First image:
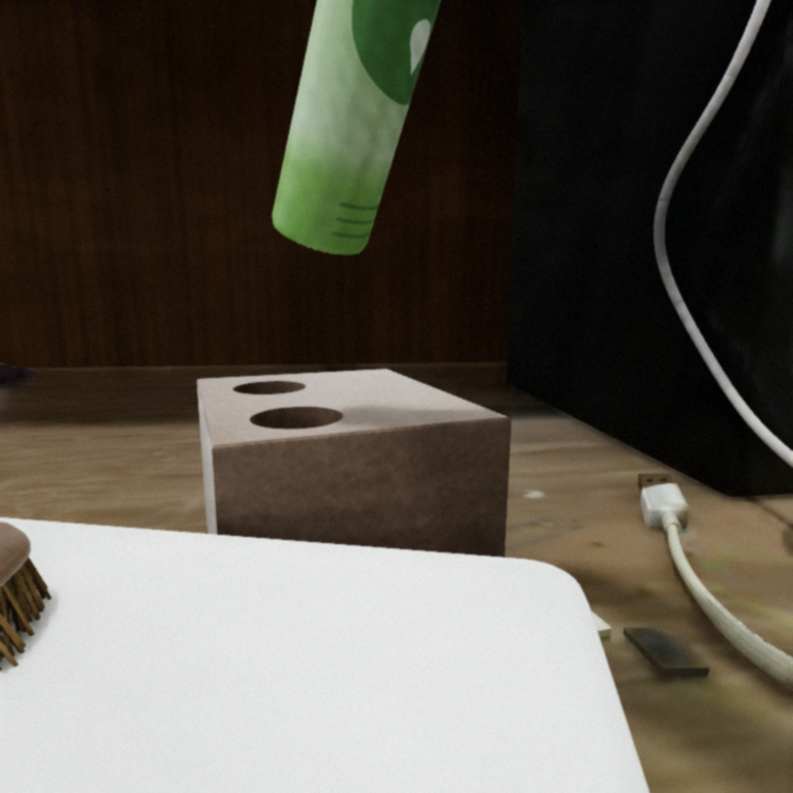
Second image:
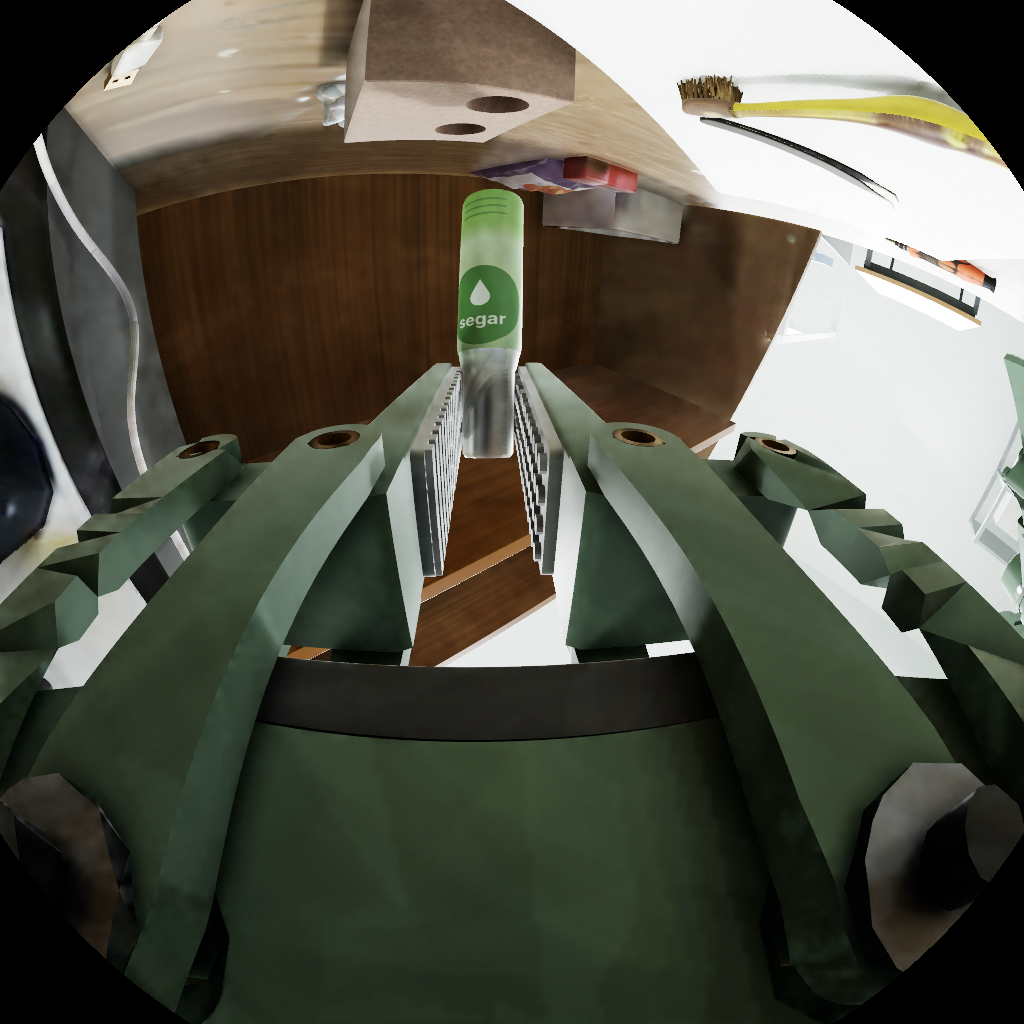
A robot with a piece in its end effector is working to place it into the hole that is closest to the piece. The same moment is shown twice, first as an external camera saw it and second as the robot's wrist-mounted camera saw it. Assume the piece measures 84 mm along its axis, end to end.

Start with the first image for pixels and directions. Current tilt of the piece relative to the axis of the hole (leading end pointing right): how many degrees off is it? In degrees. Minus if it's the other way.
-14

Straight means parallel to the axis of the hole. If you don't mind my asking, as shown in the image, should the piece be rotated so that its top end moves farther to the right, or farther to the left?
Its top end should move 14° farther to the left.

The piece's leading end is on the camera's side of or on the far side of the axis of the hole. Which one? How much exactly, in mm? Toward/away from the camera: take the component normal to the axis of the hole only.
Camera's side, 7 mm

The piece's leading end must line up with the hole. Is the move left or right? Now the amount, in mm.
Left, 5 mm

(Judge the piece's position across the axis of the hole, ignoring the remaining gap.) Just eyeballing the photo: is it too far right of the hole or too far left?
It's too far right.

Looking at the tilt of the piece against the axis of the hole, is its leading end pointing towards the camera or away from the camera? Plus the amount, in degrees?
Away, 23°

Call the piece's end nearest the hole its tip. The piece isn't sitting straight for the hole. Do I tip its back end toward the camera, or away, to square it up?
Away
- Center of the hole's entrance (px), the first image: (297, 416)
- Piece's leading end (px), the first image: (318, 237)
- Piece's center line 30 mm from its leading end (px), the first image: (360, 71)
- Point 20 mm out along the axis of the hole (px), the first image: (294, 327)
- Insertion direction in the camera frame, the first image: [-0.01, 0.98, 0.20]
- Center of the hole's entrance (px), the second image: (497, 105)
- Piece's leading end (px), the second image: (493, 201)
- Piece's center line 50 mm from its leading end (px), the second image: (492, 344)
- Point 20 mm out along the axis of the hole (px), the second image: (495, 155)
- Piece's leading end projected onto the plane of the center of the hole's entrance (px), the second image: (496, 97)
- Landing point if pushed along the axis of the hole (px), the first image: (322, 423)
